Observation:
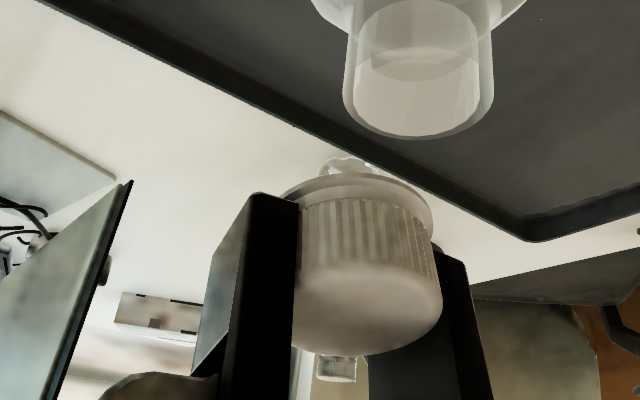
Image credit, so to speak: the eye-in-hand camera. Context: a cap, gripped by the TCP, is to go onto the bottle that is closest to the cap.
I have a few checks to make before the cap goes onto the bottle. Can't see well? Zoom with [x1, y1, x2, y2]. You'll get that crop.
[200, 0, 590, 390]
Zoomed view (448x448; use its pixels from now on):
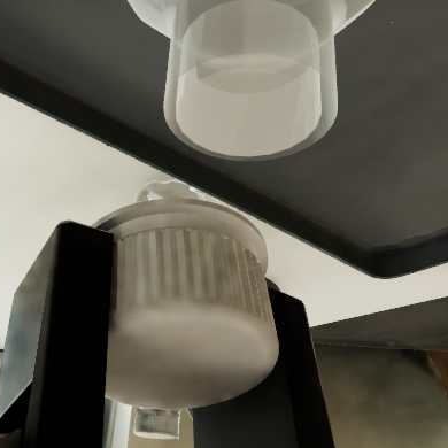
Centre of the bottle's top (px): (246, 117)
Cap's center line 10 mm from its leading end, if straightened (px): (162, 331)
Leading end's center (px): (168, 263)
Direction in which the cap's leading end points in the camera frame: [-0.03, -0.75, 0.66]
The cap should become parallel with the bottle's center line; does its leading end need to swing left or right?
Right
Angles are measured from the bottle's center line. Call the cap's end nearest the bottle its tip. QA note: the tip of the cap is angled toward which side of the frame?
Left
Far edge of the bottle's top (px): (240, 157)
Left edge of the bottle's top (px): (174, 113)
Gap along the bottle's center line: 0.025 m
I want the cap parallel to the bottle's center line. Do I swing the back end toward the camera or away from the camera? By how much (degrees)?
14° away
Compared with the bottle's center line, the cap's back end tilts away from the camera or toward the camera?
Toward
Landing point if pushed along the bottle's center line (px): (183, 121)
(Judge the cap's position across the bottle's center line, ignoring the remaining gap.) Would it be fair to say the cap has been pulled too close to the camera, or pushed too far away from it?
pushed
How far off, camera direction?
2 mm too far from the camera.
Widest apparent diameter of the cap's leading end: 195 px
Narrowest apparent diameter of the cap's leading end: 121 px
